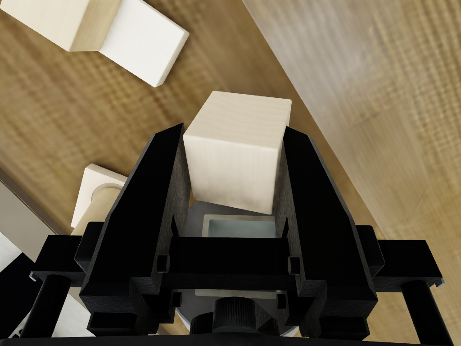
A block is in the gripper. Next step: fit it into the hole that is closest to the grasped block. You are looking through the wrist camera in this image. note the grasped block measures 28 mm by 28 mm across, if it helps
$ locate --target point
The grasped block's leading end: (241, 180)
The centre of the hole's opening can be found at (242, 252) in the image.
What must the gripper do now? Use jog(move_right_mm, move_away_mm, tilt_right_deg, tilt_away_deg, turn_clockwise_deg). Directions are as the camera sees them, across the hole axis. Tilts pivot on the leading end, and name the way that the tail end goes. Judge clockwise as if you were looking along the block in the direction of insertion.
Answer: jog(0.7, -17.7, 1, -8, -13)

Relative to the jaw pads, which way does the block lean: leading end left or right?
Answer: right

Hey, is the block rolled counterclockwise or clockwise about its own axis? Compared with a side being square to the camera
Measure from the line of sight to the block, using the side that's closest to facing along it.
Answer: clockwise

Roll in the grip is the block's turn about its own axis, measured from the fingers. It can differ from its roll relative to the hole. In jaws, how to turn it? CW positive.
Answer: -15°

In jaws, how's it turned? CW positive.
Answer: +15°

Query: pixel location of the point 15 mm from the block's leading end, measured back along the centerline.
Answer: (241, 148)

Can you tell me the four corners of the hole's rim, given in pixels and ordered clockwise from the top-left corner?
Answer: (209, 219), (277, 221), (281, 292), (201, 288)

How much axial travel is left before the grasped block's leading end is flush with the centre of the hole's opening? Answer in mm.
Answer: 25.2 mm

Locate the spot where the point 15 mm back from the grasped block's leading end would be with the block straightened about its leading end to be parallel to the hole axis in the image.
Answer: (241, 152)

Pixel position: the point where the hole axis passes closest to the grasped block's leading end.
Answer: (243, 221)

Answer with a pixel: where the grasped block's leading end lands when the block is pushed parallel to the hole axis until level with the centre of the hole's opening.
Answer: (241, 214)
